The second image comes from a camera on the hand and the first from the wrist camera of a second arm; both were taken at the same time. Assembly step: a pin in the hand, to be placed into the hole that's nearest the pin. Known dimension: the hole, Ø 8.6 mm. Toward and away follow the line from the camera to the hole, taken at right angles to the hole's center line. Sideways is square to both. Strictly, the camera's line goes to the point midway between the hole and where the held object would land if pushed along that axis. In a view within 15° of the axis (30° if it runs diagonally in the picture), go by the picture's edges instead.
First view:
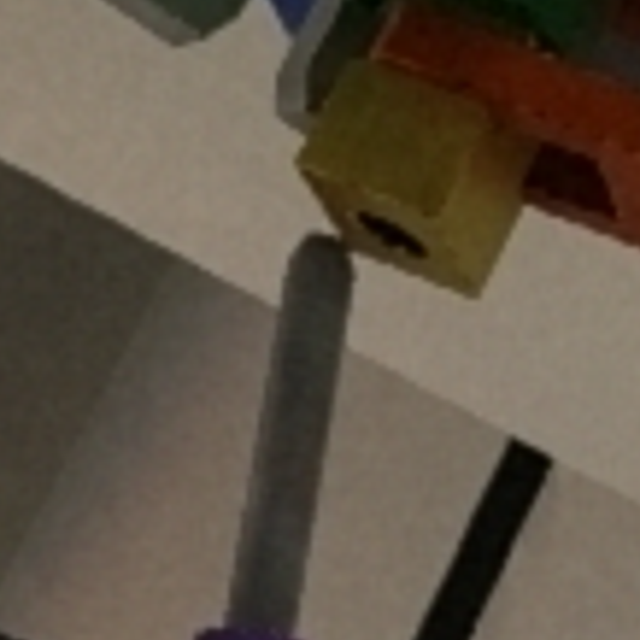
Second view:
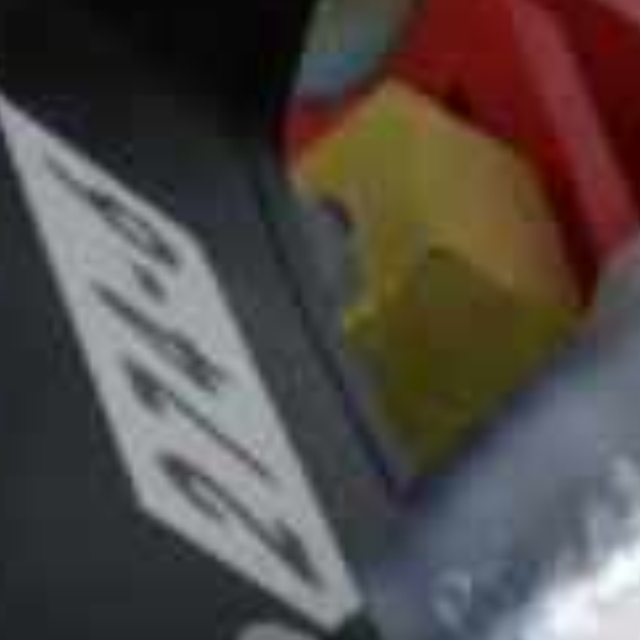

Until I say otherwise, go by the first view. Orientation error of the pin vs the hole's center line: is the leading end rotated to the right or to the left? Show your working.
Leading end at (327, 238)
50 mm back along its center line: (261, 622)
If it were straight, that would be at (145, 592)
The difference has a component of 116.8 px to the right
At about 9.19 px/mm, that's 116.8 / 9.19 = 12.7 mm
Its tail end leans asin(12.7 / 50) = 15° that way, so its leading end points to the left
Answer: left

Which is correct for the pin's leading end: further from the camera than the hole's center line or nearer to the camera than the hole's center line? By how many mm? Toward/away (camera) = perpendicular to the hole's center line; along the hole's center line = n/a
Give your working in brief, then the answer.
The first view: leading end at (327, 238), hole at (389, 234)
The second view: leading end at (339, 294), hole at (302, 257)
Let g be the gap along the axis, d the offset away from the first view's camera, and s the offset to the right in the first view
s ≈ -6.0 mm
In the first view it looks 4.1 mm out along the axis: 0.95 g + 0.31 d = 4.1
In the second view it looks -3.5 mm out along the axis: 0.82 g - 0.47 d + 0.33 s = -3.5
Solving: g = 2.1 mm, d = 6.9 mm
Answer: 6.9 mm further
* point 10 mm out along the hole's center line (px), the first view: (354, 303)
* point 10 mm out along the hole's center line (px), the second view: (203, 200)
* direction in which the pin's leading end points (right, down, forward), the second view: [0.71, 0.64, 0.29]
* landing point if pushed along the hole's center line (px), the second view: (360, 306)
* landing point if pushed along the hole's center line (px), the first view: (334, 224)

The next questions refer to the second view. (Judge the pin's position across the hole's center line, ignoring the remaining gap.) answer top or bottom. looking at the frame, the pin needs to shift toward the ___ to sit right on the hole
top

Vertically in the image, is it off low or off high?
Low
